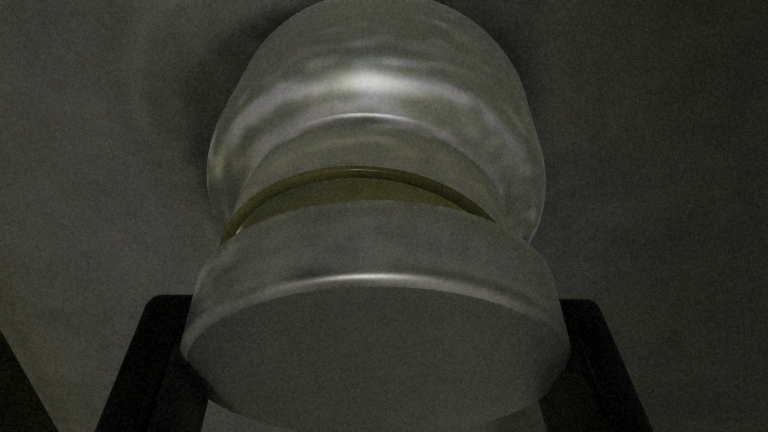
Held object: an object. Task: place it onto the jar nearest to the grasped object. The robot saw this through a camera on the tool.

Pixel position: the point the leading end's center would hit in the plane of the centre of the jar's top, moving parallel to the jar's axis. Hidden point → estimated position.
(378, 281)
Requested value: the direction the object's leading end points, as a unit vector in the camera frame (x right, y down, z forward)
[-0.01, -0.77, 0.63]
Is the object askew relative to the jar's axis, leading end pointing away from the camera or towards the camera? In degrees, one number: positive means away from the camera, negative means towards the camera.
-10
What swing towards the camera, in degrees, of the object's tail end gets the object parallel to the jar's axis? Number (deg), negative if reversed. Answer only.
10
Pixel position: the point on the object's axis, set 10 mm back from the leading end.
(376, 365)
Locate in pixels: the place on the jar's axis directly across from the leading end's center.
(362, 322)
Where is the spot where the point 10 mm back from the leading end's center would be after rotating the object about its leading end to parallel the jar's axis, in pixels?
(372, 359)
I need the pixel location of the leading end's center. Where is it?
(376, 313)
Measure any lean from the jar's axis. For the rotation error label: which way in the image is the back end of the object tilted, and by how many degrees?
Right, 4°
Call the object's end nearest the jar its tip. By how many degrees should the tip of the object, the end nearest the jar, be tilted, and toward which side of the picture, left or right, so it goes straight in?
4° to the right
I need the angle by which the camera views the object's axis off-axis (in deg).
61°
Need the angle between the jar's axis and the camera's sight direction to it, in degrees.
49°
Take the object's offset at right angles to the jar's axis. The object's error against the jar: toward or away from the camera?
Toward
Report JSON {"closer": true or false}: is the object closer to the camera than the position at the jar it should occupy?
{"closer": true}
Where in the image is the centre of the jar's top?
(365, 290)
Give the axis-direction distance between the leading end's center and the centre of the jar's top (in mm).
8 mm
